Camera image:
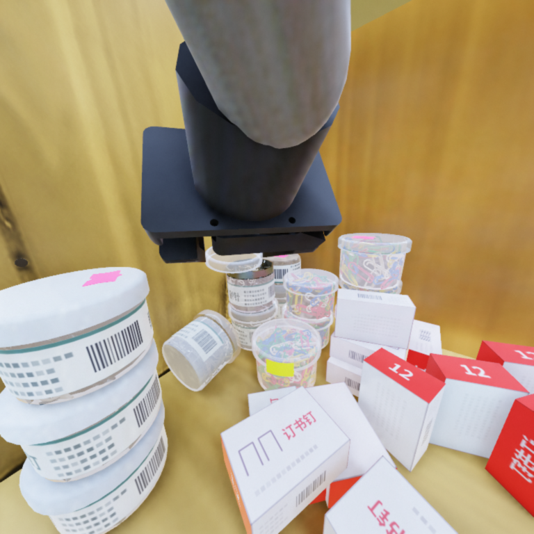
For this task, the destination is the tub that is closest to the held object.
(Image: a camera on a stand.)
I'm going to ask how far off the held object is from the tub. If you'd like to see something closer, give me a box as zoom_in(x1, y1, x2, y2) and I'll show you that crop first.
zoom_in(170, 200, 310, 340)
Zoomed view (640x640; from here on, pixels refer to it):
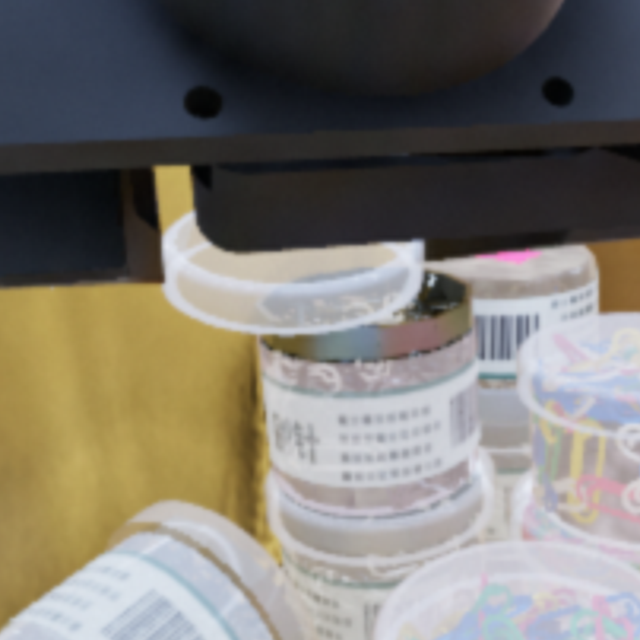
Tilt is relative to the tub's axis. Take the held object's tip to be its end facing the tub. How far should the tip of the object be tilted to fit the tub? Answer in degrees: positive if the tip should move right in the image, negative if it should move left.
+3.2°
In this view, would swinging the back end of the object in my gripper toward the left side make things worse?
No
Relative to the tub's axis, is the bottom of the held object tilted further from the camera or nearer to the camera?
further
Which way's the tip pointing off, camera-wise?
Away from the camera.
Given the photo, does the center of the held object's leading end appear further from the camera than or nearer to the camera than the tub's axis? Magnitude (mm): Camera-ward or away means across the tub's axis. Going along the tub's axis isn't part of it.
Can't tell exactly from this view: somewhere between 12 mm nearer and 1 mm nearer. A closer look or another angle would help.
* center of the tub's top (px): [365, 294]
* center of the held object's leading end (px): [295, 272]
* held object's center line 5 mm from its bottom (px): [294, 251]
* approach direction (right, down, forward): [0.04, 0.95, 0.30]
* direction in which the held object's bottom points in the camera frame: [-0.04, 0.89, 0.45]
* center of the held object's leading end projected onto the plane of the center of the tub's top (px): [297, 306]
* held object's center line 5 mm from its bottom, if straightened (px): [293, 250]
